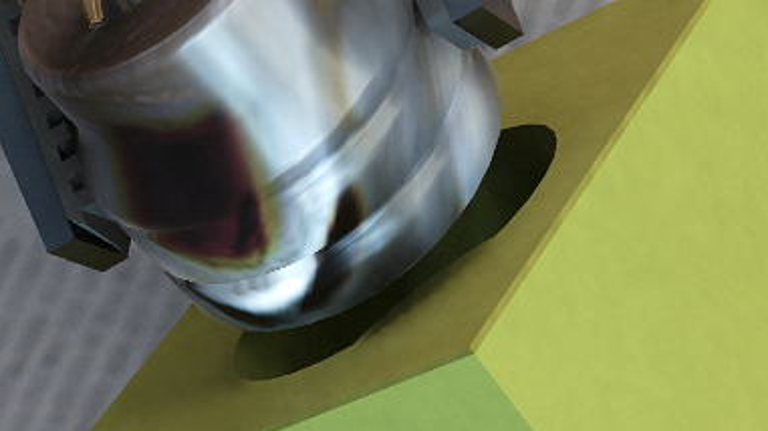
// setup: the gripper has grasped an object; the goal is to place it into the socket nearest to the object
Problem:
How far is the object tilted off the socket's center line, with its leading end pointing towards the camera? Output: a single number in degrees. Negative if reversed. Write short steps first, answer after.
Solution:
If it were straight, the object would be seen about 76° from end-on
It's seen about 56° from end-on
Its rear end leans 76 - 56 = 20° towards the camera, so its leading end points away from the camera
So: -20
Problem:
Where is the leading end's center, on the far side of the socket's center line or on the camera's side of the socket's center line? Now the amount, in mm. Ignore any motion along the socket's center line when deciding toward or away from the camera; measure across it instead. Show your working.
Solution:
Leading end at [344, 183], socket at [392, 249]
Gap along the axis ≈ 9.3 mm
Pushed straight in, it lands at [392, 247]
Its miss has a component of 1.9 px away from the camera
Scale that way ≈ 2.37 px/mm
Offset = 1.9 / 2.37 = 0.8 mm
So: 0.8 mm to the far side
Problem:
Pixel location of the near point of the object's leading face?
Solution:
[415, 270]
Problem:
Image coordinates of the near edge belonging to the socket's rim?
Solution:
[427, 295]
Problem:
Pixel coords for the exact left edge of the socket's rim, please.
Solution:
[233, 371]
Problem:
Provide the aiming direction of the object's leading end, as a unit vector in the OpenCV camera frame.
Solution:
[0.51, 0.59, 0.62]
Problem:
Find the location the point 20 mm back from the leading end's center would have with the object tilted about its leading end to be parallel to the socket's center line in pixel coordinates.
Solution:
[236, 43]
